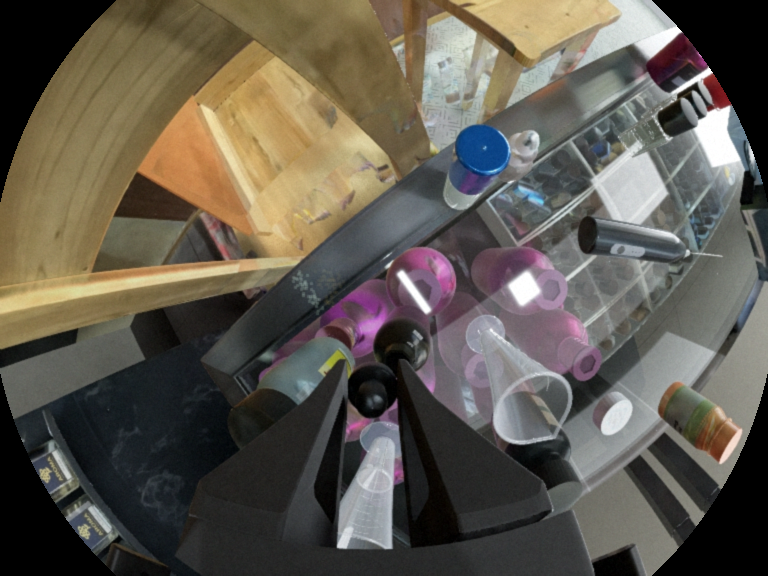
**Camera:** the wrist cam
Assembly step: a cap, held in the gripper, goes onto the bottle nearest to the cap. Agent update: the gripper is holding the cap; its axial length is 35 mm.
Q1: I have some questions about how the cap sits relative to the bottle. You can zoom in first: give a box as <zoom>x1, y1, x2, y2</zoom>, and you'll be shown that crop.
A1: <zoom>310, 300, 460, 450</zoom>
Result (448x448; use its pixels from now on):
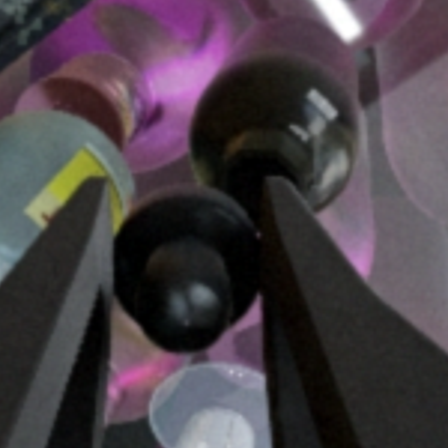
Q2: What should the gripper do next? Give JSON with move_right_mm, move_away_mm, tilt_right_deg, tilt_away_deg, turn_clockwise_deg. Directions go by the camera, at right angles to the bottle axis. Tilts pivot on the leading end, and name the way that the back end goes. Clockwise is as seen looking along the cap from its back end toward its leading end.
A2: {"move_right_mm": 7.7, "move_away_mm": -4.7, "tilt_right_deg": -5, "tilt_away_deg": 17, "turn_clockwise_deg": 0}
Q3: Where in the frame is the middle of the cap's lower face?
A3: (187, 251)
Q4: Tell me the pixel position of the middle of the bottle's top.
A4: (258, 192)
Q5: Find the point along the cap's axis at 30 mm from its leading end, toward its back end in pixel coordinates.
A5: (183, 309)
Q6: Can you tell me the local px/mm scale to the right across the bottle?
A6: 5.7
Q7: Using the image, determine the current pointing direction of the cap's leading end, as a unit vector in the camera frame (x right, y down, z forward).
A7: [-0.03, 0.12, 0.99]
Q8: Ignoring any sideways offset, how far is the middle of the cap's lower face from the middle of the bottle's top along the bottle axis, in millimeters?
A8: 19.9 mm
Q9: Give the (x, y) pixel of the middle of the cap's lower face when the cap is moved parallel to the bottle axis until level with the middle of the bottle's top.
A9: (209, 200)
